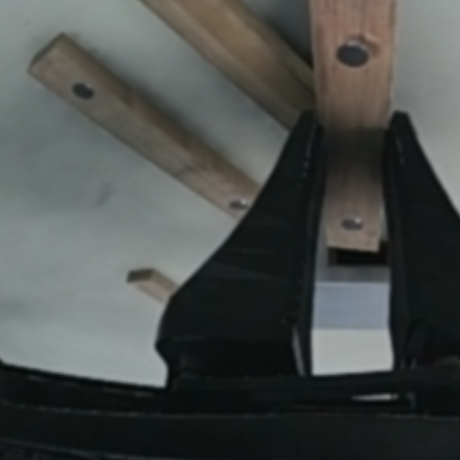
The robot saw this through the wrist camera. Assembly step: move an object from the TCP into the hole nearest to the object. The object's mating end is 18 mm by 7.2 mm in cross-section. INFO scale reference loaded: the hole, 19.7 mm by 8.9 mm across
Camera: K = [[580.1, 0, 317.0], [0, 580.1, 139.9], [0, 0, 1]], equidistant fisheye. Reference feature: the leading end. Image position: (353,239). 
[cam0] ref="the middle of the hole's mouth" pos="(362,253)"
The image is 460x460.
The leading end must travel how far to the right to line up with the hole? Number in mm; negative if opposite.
3.3
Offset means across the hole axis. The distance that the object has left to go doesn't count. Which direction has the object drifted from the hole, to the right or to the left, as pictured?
It has drifted to the left.
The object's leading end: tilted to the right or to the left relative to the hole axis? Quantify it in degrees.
0°
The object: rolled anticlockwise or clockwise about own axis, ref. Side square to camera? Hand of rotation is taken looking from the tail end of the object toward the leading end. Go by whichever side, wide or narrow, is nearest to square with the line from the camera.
Clockwise
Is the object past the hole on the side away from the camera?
Yes
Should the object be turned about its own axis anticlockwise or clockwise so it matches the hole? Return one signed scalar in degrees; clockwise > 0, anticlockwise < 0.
-7
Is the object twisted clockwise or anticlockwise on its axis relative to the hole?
Clockwise
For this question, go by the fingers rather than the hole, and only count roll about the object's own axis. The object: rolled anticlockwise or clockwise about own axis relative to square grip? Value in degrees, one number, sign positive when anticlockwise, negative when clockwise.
-7
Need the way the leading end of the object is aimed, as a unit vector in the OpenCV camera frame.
[0.05, 0.61, 0.79]
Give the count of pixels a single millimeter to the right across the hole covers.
2.8
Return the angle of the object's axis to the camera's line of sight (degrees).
28°
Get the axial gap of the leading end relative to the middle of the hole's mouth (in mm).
6.7 mm
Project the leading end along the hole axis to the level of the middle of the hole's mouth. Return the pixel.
(353,248)
